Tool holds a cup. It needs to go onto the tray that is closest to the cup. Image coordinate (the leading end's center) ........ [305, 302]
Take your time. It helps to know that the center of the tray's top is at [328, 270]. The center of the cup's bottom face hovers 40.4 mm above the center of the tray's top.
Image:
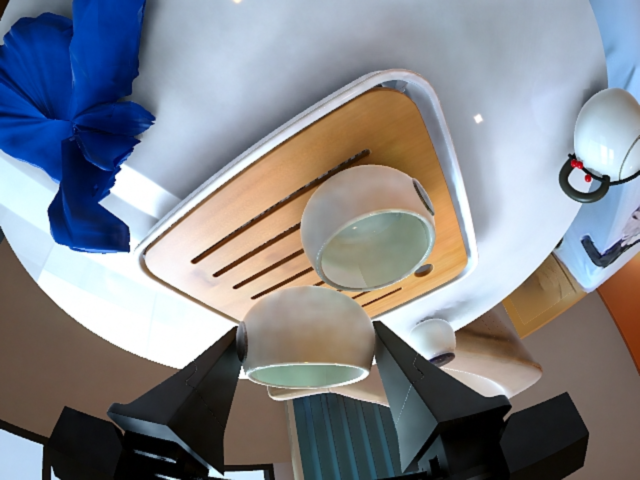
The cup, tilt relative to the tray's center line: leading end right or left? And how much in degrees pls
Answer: right, 7°
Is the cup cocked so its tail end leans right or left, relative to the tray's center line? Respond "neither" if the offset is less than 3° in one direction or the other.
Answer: left
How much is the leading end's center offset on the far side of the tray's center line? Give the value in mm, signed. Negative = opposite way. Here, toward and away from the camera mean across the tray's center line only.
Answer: -30.5
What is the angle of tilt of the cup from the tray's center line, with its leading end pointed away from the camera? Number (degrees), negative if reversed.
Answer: -3
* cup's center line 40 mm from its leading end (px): [307, 378]
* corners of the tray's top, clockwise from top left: [133, 263], [403, 72], [470, 269], [297, 347]
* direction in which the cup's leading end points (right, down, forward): [-0.04, -0.77, 0.63]
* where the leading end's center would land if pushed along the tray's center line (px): [297, 245]
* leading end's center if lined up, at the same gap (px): [340, 321]
